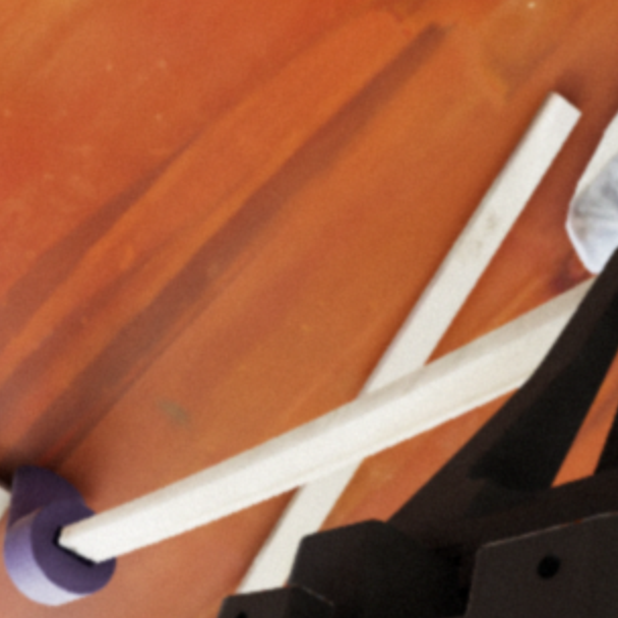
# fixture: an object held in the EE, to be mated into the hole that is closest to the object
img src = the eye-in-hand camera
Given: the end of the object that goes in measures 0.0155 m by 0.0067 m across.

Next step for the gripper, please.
Turn the object 7° clockwise, as seen from its tail end. Then slide it straight in.
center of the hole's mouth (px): (74, 546)
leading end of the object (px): (79, 545)
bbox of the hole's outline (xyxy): [50, 524, 98, 568]
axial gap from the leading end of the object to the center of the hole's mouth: 4.1 mm
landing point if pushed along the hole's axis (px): (74, 547)
